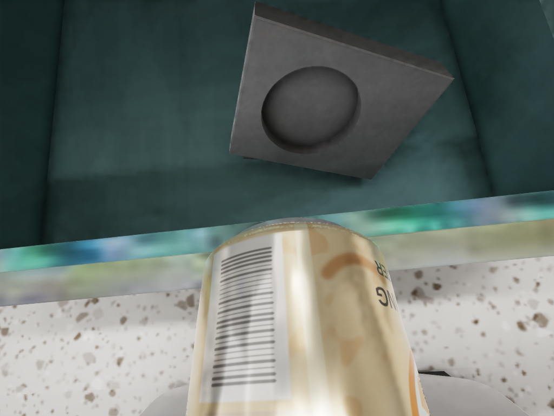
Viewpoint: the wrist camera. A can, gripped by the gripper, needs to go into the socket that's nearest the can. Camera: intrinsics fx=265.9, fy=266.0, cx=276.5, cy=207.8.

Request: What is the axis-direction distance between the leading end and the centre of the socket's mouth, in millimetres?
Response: 114 mm

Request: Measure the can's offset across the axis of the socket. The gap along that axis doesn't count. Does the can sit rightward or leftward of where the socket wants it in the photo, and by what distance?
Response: Leftward, 19 mm

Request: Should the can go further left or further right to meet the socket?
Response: right

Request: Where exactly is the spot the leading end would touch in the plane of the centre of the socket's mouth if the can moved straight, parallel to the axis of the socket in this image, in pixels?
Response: (279, 93)

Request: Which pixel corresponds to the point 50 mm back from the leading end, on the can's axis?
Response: (303, 404)

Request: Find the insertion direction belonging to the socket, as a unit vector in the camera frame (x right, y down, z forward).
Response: [-0.03, -0.80, 0.59]

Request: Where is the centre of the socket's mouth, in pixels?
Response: (310, 116)

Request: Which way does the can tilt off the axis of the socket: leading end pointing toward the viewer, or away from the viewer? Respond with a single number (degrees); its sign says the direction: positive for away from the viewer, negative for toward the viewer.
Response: -1.4

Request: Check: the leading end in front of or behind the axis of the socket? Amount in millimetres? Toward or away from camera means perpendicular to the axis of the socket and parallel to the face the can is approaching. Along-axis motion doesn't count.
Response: in front, 22 mm

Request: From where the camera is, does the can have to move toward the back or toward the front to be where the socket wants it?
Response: back

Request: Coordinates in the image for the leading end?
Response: (291, 249)

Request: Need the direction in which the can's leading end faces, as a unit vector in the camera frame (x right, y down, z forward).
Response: [-0.04, -0.82, 0.57]

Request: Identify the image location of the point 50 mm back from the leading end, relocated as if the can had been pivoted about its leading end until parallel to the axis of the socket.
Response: (302, 404)

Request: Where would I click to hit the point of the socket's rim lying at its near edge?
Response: (306, 66)
